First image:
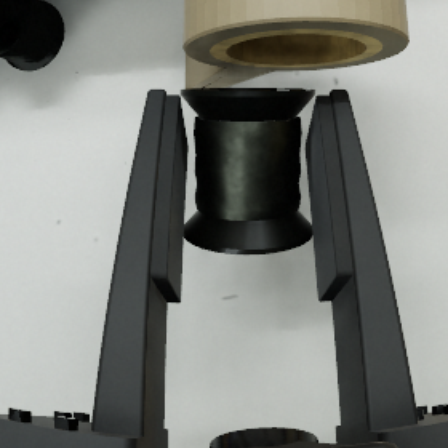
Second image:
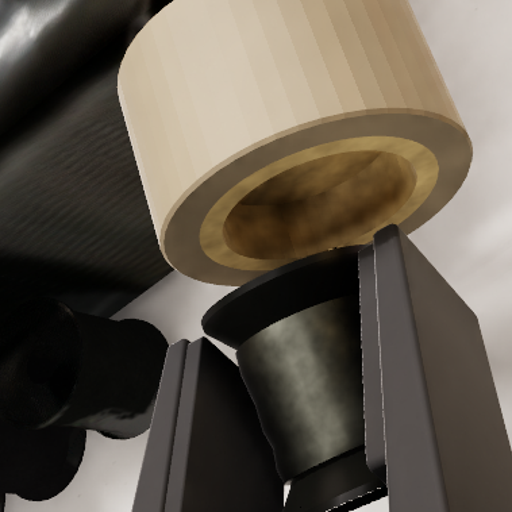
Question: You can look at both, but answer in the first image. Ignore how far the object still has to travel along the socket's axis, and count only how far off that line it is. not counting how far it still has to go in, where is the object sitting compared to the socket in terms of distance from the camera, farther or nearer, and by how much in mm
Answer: farther, 3.2 mm

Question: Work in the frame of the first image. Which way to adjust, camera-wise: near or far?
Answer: Near.

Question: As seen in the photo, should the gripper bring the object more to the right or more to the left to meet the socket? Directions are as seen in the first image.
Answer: It should bring it more to the right.

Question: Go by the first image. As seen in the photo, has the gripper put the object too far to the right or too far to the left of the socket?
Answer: It has put it too far to the left.

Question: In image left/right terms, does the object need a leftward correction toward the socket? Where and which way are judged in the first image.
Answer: No

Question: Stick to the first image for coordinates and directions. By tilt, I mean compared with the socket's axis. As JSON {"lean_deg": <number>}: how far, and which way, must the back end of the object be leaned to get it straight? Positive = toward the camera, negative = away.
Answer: {"lean_deg": 9}
